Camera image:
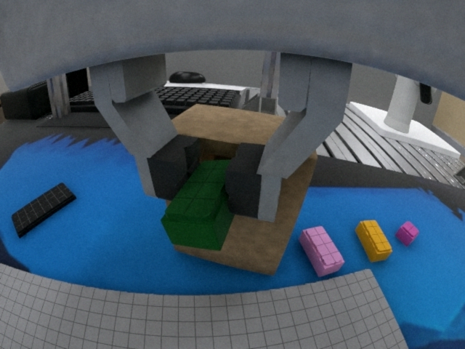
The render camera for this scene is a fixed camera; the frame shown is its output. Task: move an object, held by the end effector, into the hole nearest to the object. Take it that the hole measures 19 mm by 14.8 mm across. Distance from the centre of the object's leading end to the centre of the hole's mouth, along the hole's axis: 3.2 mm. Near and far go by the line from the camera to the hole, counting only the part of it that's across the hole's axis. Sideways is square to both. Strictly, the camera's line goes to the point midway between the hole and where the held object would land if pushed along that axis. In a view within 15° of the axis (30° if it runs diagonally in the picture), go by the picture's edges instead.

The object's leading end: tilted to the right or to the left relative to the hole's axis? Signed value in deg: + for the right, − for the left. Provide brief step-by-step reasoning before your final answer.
Leading end at (223, 171)
30 mm back along its center line: (191, 228)
If it were straight, that would be at (192, 229)
The difference has a component of 1.6 px to the left
At about 3.72 px/mm, that's 1.6 / 3.72 = 0.4 mm
Its rear end leans asin(0.4 / 30) = 1° that way, so its leading end points to the right
=> 1

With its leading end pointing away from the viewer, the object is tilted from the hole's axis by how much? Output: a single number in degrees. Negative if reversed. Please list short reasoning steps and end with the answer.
If it were straight, the object would be seen about 36° from end-on
It's seen about 36° from end-on
Its rear end leans 36 - 36 = 0°
=> 0

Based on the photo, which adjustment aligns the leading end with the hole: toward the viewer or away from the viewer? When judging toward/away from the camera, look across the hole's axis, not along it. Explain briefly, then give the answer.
Leading end at (223, 171), hole at (221, 172)
Gap along the axis ≈ 3.2 mm
Pushed straight in, it lands at (225, 167)
Its miss has a component of 6.5 px toward the viewer
Scale that way ≈ 2.09 px/mm
Offset = 6.5 / 2.09 = 3.1 mm
=> away

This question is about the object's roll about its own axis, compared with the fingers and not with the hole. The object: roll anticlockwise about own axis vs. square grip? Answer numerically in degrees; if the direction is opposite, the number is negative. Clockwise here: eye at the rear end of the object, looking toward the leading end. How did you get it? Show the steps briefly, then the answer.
Across its leading end, its midline runs from (204, 172) to (244, 171)
Square in the fingers, that would run from (203, 168) to (244, 174)
So it's rolled about 11° anticlockwise
=> 11

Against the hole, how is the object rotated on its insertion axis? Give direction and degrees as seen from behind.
Anticlockwise 15°

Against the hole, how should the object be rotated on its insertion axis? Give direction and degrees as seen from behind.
Clockwise 15°

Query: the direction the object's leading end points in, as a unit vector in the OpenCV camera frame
[0.26, -0.52, 0.81]

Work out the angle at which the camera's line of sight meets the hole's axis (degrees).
36 deg

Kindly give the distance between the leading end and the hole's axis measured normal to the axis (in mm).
3.1 mm
